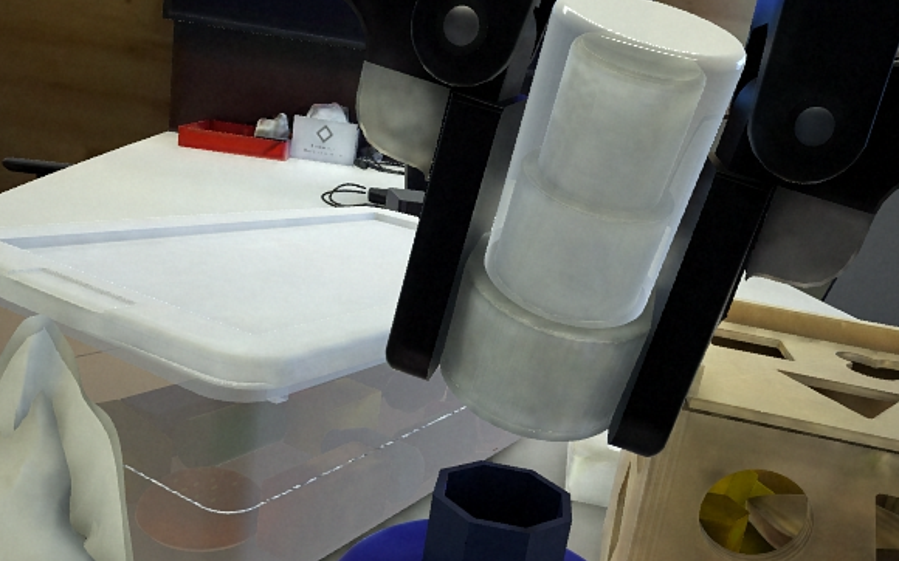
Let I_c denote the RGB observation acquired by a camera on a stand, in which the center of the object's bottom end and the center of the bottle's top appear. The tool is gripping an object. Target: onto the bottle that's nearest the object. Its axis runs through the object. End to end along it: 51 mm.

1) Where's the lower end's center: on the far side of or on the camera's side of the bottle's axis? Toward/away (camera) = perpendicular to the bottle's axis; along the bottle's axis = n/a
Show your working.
Lower end at (532, 373), bottle at (503, 493)
Gap along the axis ≈ 19.1 mm
Pushed straight on, it lands at (510, 491)
Its miss has a component of 4.0 px away from the camera
Scale that way ≈ 3.02 px/mm
Offset = 4.0 / 3.02 = 1.3 mm
=> far side
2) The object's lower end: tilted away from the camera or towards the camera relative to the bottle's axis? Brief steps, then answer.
If it were straight, the object would be seen about 72° from end-on
It's seen about 53° from end-on
Its tail end leans 72 - 53 = 19° towards the camera, so its lower end points away from the camera
=> away
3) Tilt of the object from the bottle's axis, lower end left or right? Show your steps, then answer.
Lower end at (532, 373)
50 mm back along its center line: (649, 30)
If it were straight, that would be at (600, 10)
The difference has a component of 47.3 px right
At about 8.46 px/mm, that's 47.3 / 8.46 = 5.6 mm
Its tail end leans asin(5.6 / 50) = 6° that way, so its lower end points left
=> left
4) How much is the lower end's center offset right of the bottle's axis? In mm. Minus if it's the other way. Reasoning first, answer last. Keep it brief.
Lower end at (532, 373), bottle at (503, 493)
Gap along the axis ≈ 19.1 mm
Pushed straight on, it lands at (510, 491)
Its miss has a component of 6.7 px right
Scale that way ≈ 6.63 px/mm
Offset = 6.7 / 6.63 = 1.0 mm
=> 1.0
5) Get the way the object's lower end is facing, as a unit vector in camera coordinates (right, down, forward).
[-0.21, 0.78, 0.59]
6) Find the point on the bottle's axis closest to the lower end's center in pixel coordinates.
(525, 375)
